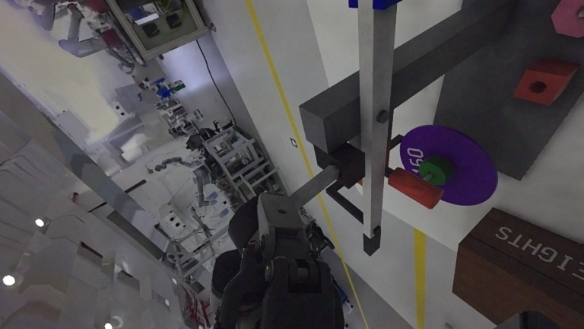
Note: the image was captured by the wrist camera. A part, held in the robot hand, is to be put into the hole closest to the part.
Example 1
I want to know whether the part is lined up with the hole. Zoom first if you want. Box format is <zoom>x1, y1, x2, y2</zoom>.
<zoom>280, 120, 380, 220</zoom>
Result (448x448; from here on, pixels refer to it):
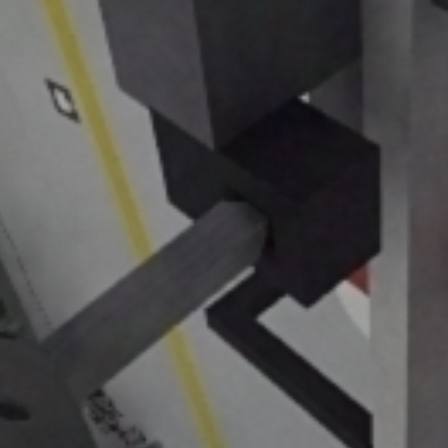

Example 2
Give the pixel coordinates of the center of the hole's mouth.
(248, 222)

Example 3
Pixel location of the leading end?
(256, 217)

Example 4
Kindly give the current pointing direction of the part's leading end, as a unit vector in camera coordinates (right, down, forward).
[0.78, -0.56, 0.29]

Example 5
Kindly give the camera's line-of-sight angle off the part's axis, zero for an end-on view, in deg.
65

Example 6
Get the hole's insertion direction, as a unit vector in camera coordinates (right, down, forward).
[0.80, -0.54, 0.28]

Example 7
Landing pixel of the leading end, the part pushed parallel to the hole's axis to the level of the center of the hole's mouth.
(266, 209)

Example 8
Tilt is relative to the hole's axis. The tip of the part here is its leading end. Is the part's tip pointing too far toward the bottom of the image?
No

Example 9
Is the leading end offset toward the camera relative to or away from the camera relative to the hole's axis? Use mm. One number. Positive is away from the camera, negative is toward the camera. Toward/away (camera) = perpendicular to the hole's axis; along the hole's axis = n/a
-9.4

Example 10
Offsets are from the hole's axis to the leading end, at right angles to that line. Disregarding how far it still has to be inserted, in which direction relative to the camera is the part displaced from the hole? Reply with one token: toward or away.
toward

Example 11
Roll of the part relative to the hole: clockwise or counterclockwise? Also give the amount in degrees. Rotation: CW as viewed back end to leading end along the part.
Can't tell exactly from this view: probably between 28 degrees clockwise and 3 degrees counterclockwise. A closer look or another angle would help.

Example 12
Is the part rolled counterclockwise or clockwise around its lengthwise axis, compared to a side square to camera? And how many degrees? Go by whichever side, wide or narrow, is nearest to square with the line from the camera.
Hard to tell from this view: probably between 11 degrees counterclockwise and 43 degrees counterclockwise. I'd look again from closer, or from another side.
